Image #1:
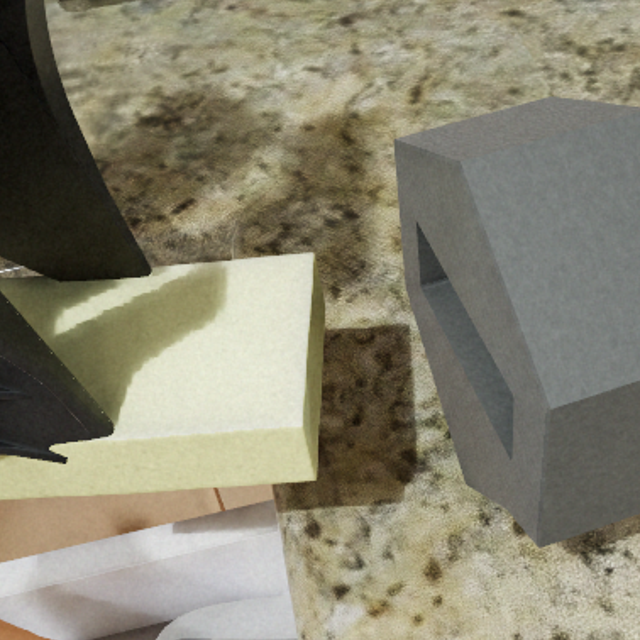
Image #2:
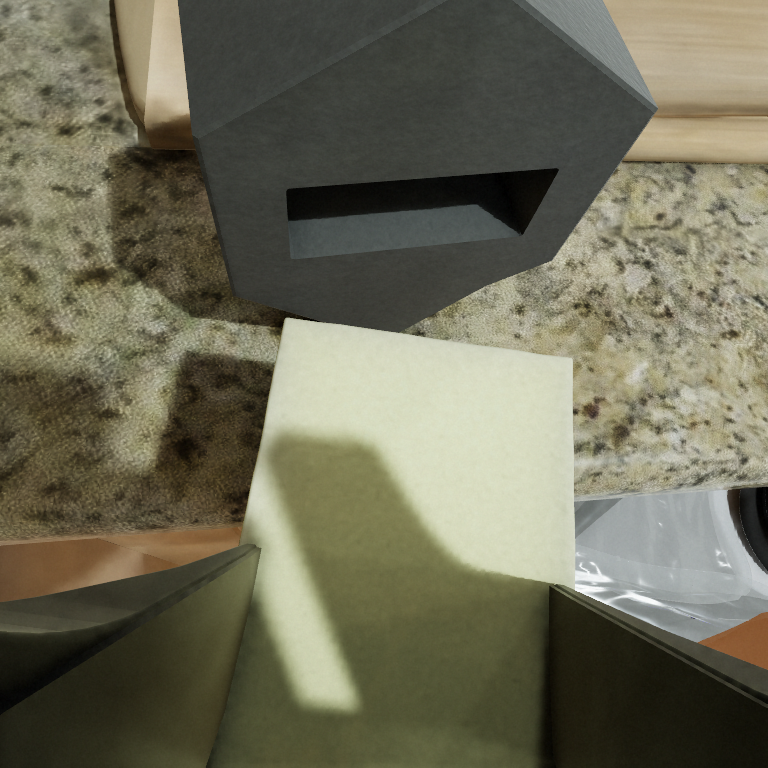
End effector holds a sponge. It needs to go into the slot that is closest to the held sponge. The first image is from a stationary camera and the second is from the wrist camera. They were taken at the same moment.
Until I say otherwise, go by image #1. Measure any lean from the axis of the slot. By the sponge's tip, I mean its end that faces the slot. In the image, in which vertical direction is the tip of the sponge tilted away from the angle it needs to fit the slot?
Down

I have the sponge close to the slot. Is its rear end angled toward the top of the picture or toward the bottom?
Top

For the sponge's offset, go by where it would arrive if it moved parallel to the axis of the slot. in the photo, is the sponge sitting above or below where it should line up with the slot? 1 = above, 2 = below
1

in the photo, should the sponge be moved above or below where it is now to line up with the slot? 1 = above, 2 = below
2

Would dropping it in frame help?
Yes

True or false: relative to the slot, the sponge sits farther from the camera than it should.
True

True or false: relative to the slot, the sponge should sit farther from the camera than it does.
False

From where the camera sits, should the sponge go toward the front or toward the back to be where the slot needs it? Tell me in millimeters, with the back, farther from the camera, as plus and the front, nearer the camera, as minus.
-6.8 mm

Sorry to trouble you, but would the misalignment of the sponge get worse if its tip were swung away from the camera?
No

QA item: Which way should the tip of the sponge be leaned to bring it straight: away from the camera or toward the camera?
The tip should be leaned 14° away from the camera.

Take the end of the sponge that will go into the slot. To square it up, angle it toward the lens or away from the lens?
Away from the lens
